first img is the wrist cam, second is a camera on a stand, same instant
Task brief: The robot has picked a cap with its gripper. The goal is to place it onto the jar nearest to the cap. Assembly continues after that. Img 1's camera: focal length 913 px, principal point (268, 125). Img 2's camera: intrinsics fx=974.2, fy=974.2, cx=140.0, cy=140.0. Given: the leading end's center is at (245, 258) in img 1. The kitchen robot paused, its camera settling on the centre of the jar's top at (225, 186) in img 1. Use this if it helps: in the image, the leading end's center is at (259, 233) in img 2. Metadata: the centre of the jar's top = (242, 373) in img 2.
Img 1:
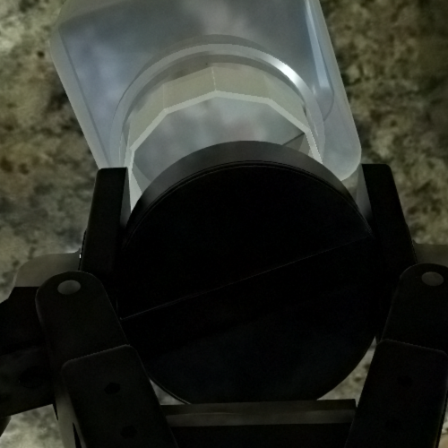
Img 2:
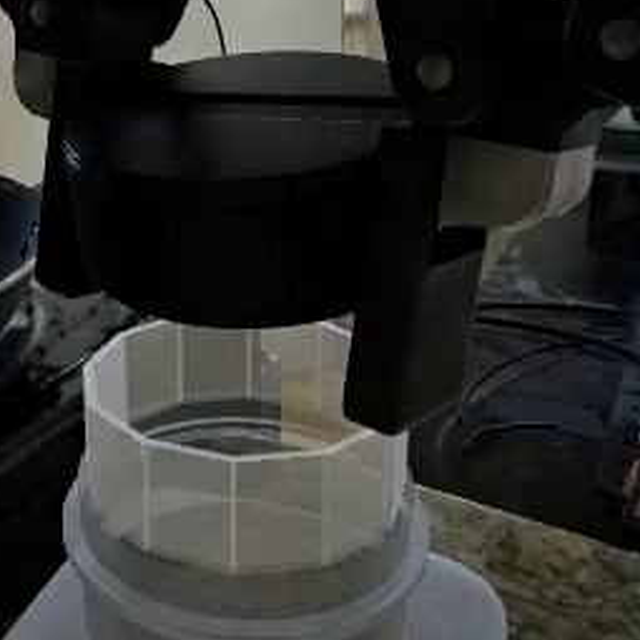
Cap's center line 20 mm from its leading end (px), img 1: (251, 297)
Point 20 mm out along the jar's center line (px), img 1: (231, 230)
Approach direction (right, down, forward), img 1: [-0.11, -0.40, 0.91]
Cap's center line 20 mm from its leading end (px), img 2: (248, 107)
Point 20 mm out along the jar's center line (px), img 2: (242, 242)
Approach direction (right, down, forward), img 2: [0.02, 0.97, 0.23]
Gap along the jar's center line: 19 mm
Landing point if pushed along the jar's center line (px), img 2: (258, 348)
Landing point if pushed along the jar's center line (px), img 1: (238, 216)
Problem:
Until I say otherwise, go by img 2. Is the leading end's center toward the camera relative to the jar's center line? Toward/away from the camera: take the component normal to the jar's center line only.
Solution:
No
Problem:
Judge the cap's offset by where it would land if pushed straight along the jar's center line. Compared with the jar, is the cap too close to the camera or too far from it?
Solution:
Too far
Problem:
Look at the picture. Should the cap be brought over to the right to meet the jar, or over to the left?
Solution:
left
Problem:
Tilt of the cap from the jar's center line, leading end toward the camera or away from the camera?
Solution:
Away
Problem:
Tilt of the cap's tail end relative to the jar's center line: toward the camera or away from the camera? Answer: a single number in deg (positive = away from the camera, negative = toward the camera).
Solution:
-9
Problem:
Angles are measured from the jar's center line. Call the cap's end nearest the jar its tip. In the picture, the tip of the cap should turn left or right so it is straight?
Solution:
left
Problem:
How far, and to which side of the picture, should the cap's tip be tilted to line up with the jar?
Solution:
5° to the left
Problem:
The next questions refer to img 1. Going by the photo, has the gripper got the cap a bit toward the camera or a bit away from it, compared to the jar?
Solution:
A bit away from the camera, 8 mm.
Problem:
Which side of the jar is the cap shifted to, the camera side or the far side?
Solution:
The far side, 8 mm.
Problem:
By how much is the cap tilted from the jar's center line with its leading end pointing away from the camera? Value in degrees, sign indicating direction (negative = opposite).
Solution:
+10
